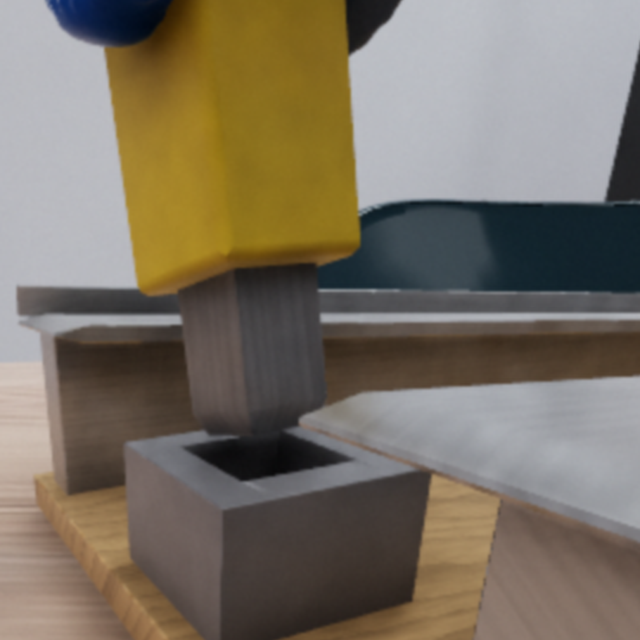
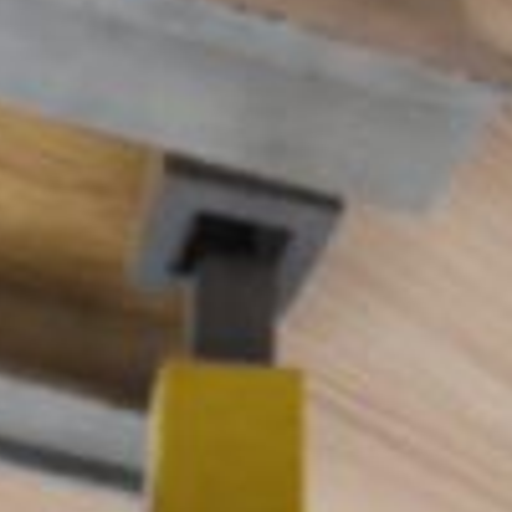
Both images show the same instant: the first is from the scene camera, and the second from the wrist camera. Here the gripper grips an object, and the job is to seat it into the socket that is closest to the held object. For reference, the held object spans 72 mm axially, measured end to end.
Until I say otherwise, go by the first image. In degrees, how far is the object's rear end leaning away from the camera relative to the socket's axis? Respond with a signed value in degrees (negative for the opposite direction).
9

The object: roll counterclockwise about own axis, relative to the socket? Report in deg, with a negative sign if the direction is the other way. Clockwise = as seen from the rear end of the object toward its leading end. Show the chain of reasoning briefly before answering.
Across its leading end, its midline runs from [225, 437] to [293, 422]
Matched to the socket, that would run from [222, 436] to [296, 422]
So it's rolled about 7° counterclockwise
Answer: 7
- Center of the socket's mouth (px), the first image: [263, 453]
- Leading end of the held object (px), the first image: [260, 429]
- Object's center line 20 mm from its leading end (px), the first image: [243, 262]
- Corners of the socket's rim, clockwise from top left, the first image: [184, 447], [280, 431], [351, 459], [243, 479]
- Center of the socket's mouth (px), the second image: [229, 252]
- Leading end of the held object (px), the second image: [231, 269]
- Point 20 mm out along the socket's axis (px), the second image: [226, 360]
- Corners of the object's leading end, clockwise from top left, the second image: [201, 249], [272, 258], [259, 287], [192, 280]
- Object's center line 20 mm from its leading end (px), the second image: [225, 391]
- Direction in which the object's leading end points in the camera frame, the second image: [0.02, -0.79, 0.61]
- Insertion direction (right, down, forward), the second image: [-0.02, -0.65, 0.76]
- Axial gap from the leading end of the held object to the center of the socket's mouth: 3.1 mm
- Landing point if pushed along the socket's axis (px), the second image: [231, 253]
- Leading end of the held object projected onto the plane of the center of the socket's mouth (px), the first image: [259, 453]

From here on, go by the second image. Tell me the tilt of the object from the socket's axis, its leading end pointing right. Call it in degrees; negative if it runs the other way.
1
